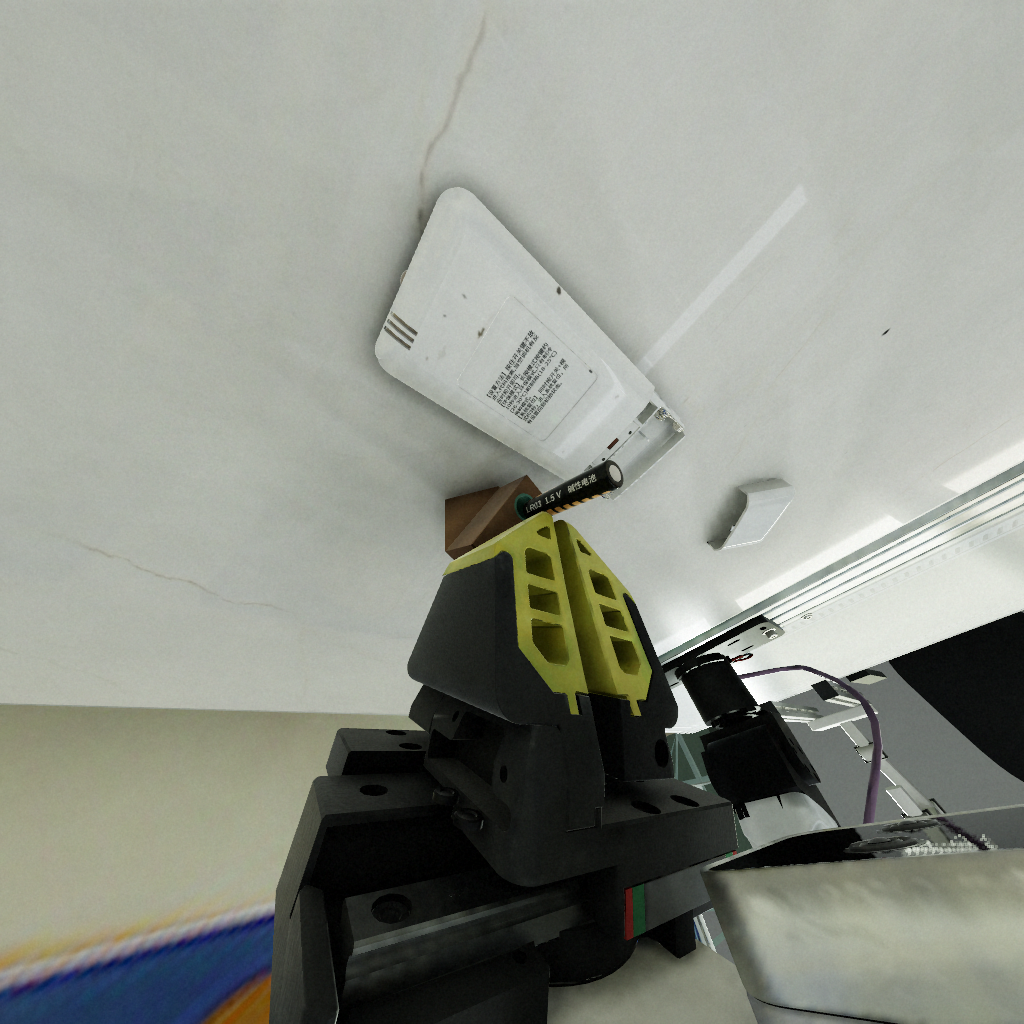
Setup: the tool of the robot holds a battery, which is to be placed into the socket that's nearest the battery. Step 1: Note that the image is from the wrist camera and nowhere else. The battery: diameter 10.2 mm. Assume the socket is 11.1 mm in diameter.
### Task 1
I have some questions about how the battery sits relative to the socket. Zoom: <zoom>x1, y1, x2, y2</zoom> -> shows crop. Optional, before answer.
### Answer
<zoom>480, 450, 590, 560</zoom>
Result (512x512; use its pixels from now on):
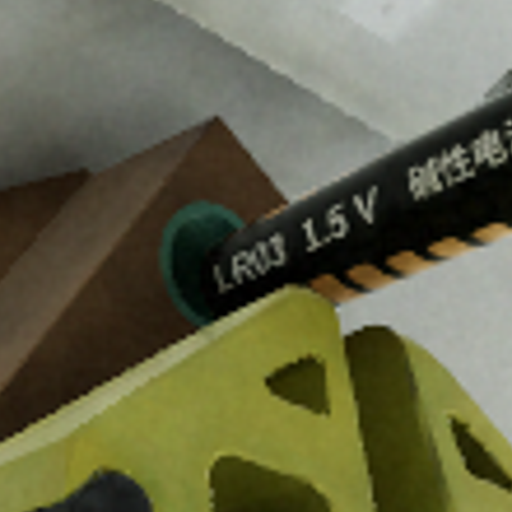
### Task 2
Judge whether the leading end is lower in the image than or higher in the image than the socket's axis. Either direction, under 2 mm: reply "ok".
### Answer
Lower
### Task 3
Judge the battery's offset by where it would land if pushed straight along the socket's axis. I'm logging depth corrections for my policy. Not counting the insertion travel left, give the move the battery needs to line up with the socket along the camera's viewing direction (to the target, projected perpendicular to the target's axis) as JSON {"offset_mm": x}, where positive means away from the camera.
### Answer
{"offset_mm": 2}
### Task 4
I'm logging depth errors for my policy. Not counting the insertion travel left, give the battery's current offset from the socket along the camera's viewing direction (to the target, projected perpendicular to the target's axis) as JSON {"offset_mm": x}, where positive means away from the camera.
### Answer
{"offset_mm": -2}
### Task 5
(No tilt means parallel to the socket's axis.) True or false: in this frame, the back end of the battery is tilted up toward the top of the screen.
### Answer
True
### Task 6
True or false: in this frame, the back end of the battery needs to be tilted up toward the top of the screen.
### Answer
False
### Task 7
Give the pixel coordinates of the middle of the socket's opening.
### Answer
(214, 267)
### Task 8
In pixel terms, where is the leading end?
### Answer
(232, 292)
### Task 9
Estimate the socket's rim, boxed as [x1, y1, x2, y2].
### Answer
[169, 213, 257, 323]
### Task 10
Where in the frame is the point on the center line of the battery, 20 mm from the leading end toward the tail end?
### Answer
(381, 223)
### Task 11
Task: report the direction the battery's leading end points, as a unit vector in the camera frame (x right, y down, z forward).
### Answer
[-0.58, 0.29, 0.76]
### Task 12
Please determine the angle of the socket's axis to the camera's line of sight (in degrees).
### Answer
42
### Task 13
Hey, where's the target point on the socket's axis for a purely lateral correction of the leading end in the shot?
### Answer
(238, 259)
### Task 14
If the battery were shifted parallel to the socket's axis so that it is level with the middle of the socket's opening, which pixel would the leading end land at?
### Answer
(208, 300)
